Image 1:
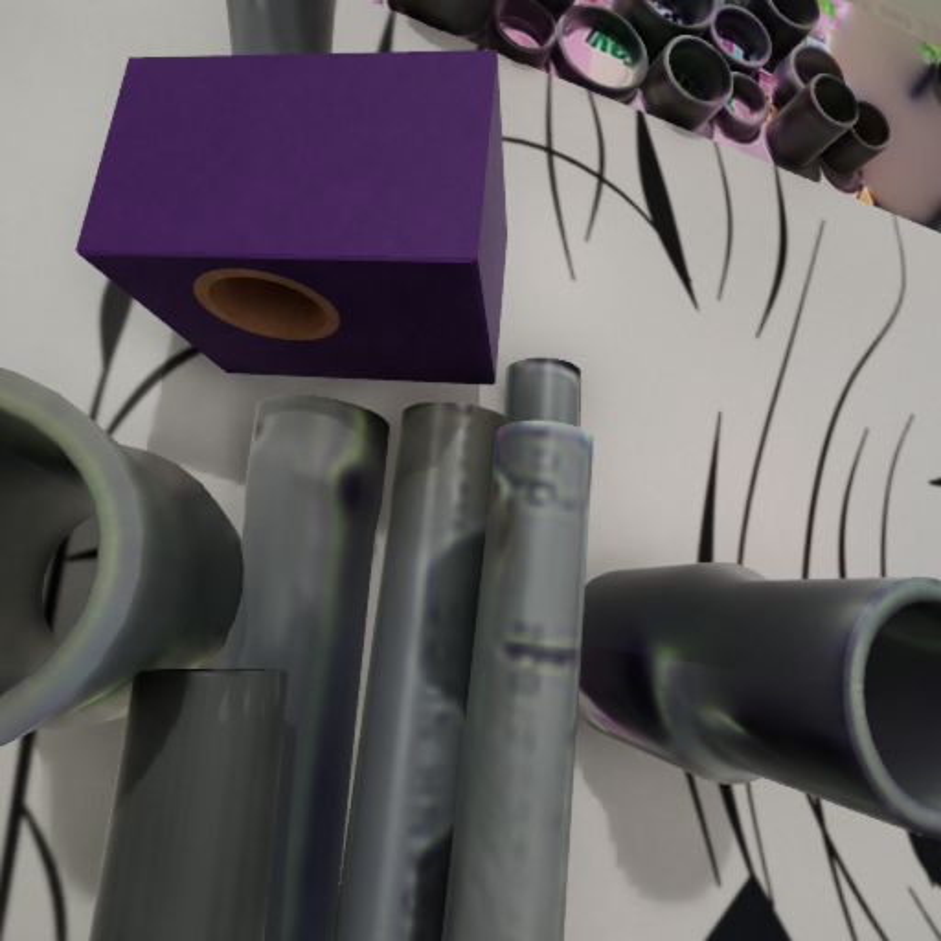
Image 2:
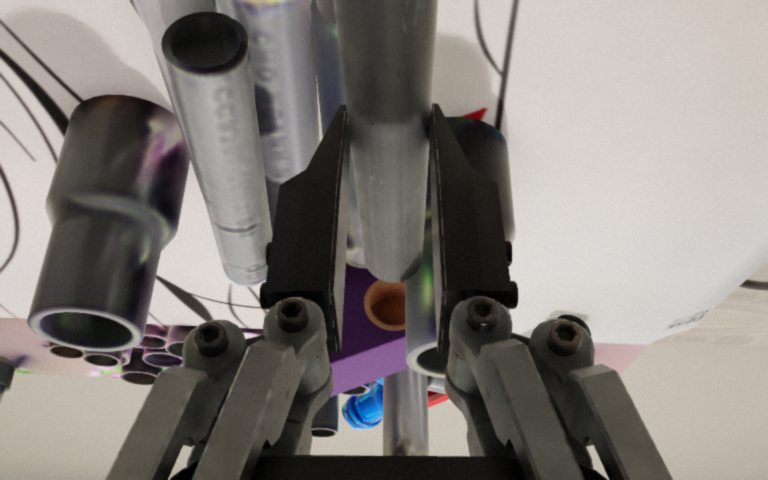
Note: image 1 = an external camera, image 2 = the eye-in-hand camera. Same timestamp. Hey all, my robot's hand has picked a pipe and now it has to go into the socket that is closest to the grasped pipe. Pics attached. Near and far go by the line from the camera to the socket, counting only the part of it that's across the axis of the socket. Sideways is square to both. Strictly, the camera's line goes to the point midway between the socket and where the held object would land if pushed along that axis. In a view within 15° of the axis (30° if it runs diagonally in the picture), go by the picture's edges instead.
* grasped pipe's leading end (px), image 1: (215, 669)
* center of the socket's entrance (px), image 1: (269, 308)
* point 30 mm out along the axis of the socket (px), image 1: (239, 471)
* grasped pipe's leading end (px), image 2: (393, 256)
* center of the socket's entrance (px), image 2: (394, 303)
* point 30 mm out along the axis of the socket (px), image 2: (397, 267)
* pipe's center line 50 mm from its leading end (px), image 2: (391, 179)
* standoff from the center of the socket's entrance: 59.8 mm
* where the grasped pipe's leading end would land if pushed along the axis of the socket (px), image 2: (386, 329)
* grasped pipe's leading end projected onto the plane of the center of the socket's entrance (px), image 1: (285, 278)
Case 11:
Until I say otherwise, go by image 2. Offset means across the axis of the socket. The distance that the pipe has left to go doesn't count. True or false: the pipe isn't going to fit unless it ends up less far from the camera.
False
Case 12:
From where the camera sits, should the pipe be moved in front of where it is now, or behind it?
behind
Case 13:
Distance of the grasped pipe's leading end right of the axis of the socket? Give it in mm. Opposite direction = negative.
-1.9
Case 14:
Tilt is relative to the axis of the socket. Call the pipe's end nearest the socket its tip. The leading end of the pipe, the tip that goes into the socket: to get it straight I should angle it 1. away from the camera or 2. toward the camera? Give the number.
2
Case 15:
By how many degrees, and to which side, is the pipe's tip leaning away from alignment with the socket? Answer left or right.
3 degrees, right
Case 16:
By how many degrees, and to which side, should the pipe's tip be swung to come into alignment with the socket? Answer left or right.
3 degrees, left
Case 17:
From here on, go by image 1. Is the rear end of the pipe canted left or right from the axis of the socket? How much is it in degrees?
right, 3°
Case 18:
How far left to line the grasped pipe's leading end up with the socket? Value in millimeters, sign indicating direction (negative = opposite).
1.7
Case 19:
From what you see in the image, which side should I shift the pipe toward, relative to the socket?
The left
